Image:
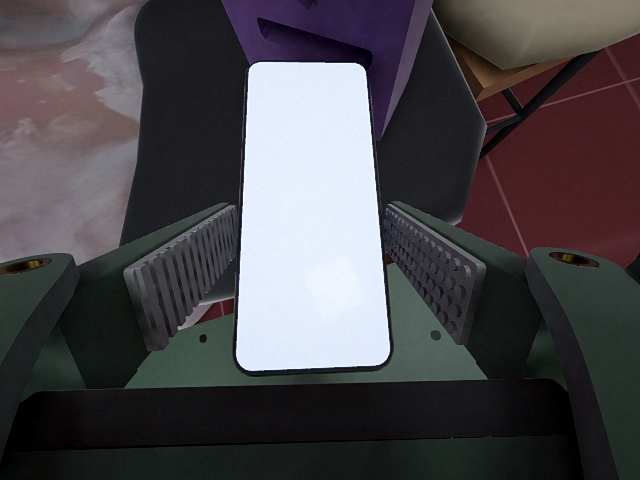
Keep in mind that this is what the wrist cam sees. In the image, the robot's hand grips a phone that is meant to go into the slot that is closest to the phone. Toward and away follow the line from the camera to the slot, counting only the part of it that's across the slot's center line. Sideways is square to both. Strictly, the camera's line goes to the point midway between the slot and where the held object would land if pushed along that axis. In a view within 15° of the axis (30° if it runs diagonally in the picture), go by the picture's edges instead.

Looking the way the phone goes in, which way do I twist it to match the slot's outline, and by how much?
Counterclockwise, 7.4°

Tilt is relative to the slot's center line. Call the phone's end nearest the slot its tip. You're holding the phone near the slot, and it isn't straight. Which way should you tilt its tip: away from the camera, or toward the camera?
toward

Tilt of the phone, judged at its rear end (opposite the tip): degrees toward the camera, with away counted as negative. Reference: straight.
17.8°

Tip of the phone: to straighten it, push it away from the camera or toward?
Toward

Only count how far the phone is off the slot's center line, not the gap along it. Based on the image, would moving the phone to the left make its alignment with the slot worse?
No

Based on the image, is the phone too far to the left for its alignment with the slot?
No

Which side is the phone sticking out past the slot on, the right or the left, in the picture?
right

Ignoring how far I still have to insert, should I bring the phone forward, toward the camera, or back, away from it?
I should bring it back.

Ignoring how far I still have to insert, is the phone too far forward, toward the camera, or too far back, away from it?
It's too far forward.

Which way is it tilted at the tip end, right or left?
left

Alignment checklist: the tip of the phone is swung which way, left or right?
left
